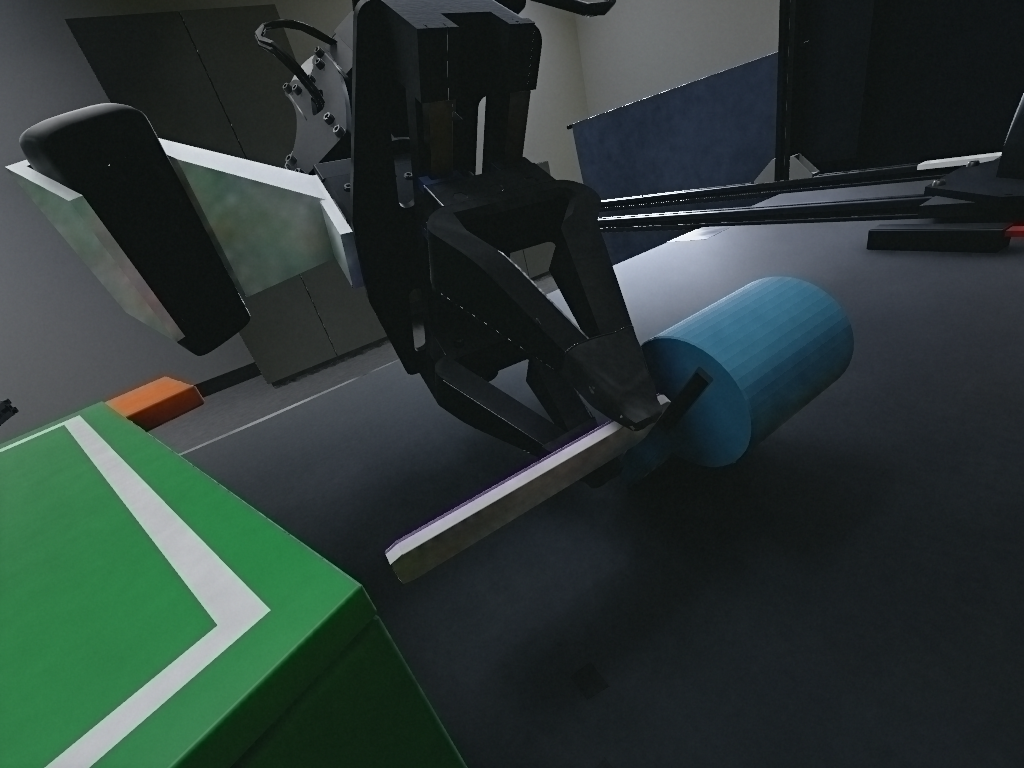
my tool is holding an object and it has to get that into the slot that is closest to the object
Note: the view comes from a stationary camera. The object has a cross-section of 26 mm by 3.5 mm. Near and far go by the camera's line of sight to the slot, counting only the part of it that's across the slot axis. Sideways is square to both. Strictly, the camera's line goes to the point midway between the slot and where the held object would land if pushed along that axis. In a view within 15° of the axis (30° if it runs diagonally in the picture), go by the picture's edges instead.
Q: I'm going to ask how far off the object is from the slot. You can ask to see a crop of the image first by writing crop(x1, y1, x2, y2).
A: crop(240, 110, 740, 610)
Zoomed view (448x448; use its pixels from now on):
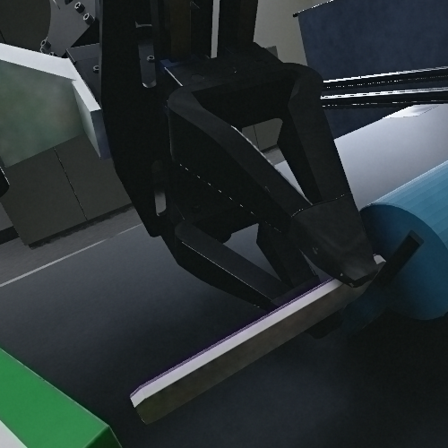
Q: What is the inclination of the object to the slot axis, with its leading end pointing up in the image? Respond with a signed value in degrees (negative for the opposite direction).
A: -3
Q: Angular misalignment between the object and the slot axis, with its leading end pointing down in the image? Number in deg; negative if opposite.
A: 3
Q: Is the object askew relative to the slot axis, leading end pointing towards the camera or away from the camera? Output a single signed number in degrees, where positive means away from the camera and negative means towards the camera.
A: -1
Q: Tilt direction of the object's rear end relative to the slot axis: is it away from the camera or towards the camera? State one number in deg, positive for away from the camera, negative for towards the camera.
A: 1
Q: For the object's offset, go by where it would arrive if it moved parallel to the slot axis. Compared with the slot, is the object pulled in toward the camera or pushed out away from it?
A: Pushed out
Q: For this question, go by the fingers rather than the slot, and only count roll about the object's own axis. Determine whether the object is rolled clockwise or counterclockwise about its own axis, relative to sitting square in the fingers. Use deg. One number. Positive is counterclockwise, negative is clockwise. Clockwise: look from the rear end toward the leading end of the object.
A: -1
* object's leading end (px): (370, 274)
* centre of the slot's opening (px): (395, 263)
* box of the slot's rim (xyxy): [375, 234, 420, 288]
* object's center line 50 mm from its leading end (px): (247, 347)
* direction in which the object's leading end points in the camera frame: [0.84, -0.39, 0.37]
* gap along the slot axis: 7.0 mm
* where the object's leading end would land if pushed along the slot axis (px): (384, 265)
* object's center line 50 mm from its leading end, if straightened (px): (252, 353)
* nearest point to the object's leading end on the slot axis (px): (381, 272)
